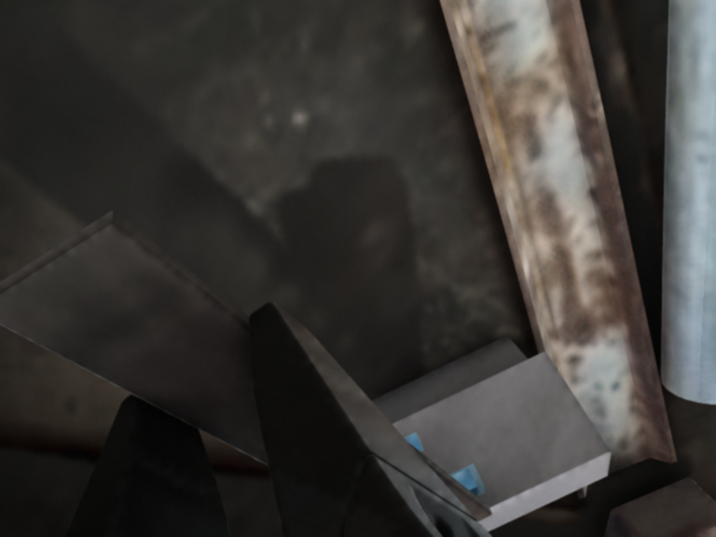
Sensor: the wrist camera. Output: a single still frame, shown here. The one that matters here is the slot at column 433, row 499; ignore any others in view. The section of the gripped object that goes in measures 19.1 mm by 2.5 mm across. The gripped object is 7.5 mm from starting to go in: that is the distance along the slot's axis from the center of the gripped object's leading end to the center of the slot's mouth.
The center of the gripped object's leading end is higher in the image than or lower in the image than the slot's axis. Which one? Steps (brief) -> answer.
Leading end at [457, 528], slot at [433, 499]
Gap along the axis ≈ 7.5 mm
Pushed straight in, it lands at [462, 534]
Its miss has a component of 37.1 px toward the bottom of the picture
Scale that way ≈ 4.1 px/mm
Offset = 37.1 / 4.1 = 9.0 mm
Answer: lower

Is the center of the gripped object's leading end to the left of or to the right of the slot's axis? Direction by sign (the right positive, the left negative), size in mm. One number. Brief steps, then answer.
Leading end at [457, 528], slot at [433, 499]
Gap along the axis ≈ 7.5 mm
Pushed straight in, it lands at [462, 534]
Its miss has a component of 25.7 px to the right
Scale that way ≈ 3.84 px/mm
Offset = 25.7 / 3.84 = 6.7 mm
Answer: 6.7

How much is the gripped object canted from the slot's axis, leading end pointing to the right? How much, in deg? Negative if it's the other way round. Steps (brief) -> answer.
Leading end at [457, 528]
50 mm back along its center line: [353, 458]
If it were straight, that would be at [413, 472]
The difference has a component of 62.0 px to the left
At about 5.32 px/mm, that's 62.0 / 5.32 = 11.7 mm
Its rear end leans asin(11.7 / 50) = 14° that way, so its leading end points to the right
Answer: 14

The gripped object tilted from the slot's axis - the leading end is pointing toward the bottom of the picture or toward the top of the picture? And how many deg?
down, 5°

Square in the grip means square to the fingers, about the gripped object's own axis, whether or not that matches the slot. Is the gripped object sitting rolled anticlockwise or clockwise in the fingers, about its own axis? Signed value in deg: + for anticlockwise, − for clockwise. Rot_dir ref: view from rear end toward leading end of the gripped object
1
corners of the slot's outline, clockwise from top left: [388, 505], [468, 467], [480, 492], [398, 531]
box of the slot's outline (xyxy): [388, 467, 480, 531]
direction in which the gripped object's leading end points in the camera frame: [0.50, 0.56, 0.66]
